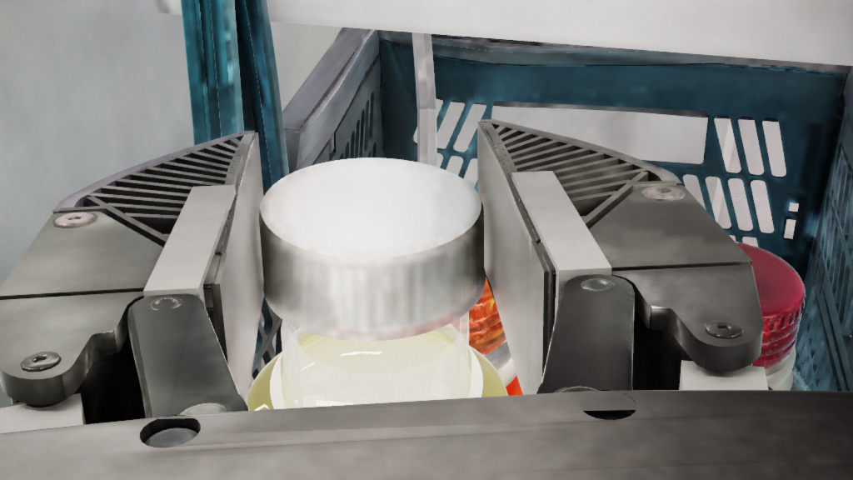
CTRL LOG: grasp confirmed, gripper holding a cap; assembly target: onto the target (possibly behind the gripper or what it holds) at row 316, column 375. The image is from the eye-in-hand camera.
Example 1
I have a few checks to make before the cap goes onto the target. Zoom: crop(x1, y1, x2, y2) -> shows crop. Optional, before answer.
crop(250, 150, 580, 480)
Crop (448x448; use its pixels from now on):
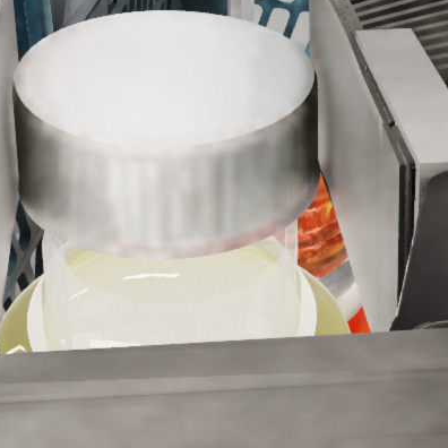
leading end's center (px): (169, 177)
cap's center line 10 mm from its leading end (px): (167, 109)
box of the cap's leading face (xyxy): [18, 108, 320, 261]
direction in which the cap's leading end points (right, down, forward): [0.00, 0.89, 0.46]
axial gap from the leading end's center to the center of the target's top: 5 mm
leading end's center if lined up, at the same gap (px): (169, 194)

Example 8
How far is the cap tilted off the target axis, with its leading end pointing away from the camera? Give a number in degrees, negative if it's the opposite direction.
-6

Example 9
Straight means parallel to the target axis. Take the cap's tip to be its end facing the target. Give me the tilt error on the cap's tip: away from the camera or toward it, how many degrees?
Toward the camera, 6°

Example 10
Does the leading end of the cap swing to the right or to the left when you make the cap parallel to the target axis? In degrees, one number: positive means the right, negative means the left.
0

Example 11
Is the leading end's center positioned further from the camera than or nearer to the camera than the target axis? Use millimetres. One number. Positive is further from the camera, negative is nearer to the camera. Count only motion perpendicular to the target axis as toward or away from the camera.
4
